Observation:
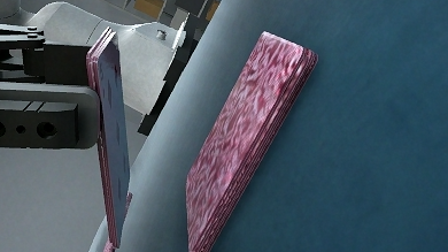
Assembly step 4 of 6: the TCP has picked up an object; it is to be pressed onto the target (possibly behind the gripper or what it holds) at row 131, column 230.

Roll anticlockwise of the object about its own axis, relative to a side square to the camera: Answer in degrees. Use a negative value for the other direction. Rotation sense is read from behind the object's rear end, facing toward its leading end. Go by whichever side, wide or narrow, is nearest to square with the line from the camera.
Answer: -27

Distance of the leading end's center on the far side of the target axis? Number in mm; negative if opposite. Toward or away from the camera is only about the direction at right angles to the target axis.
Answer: 24.4

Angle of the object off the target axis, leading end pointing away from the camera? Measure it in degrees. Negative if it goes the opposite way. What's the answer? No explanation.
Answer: -7

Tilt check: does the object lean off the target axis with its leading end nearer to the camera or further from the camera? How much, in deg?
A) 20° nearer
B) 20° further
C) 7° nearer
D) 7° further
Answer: C

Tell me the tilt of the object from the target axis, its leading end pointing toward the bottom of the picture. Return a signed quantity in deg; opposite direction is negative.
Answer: -26

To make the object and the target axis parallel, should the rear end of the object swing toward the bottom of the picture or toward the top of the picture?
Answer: up

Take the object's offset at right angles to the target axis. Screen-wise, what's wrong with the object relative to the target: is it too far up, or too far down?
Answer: It's too far down on the screen.

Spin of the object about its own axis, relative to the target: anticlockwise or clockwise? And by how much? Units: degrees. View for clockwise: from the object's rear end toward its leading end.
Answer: clockwise, 4°

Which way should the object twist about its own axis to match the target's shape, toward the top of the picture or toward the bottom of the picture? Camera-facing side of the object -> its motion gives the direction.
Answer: up

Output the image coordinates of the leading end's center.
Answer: (118, 132)

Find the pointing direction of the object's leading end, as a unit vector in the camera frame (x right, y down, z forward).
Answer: [1.00, -0.04, 0.09]

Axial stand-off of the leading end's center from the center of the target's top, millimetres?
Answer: 43.2 mm

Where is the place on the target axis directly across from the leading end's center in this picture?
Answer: (137, 90)

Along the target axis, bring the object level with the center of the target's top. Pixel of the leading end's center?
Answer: (200, 166)
